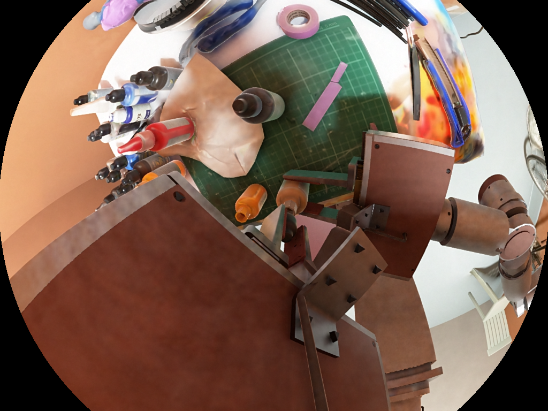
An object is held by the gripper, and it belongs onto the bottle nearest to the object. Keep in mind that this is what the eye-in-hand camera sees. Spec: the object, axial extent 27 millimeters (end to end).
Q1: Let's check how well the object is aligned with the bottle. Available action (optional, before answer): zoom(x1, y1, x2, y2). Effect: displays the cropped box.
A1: zoom(250, 170, 350, 270)
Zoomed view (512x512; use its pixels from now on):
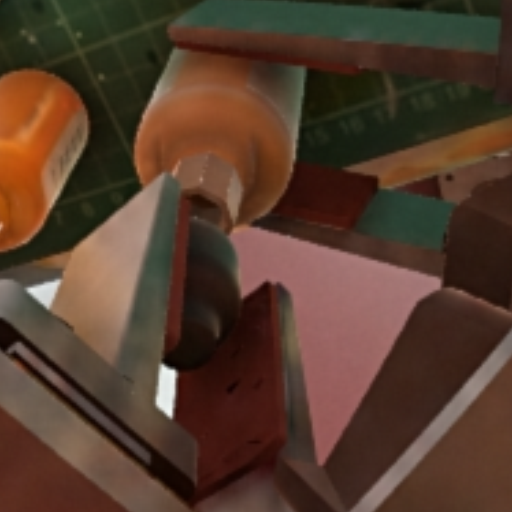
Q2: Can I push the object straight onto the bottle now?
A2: No. Tilt the object's tail end 7 degrees left and 10 degrees away from the camera, pivoting on its leading end. Then slide it straight on.
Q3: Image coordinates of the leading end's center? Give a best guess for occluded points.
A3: (183,266)
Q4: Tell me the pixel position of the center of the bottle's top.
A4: (195,221)
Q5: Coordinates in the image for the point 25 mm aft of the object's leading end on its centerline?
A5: (183,338)
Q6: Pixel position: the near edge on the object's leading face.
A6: (196,216)
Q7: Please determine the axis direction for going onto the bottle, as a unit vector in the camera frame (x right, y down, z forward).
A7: [0.21, -0.48, 0.85]
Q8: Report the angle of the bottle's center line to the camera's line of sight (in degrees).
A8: 32 degrees
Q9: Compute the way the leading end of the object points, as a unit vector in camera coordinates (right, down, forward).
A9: [0.05, -0.36, 0.93]
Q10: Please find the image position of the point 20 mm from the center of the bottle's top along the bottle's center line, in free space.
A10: (178,281)
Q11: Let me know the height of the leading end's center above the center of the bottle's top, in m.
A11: 0.0158 m
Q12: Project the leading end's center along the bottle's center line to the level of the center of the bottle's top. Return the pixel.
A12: (196,219)
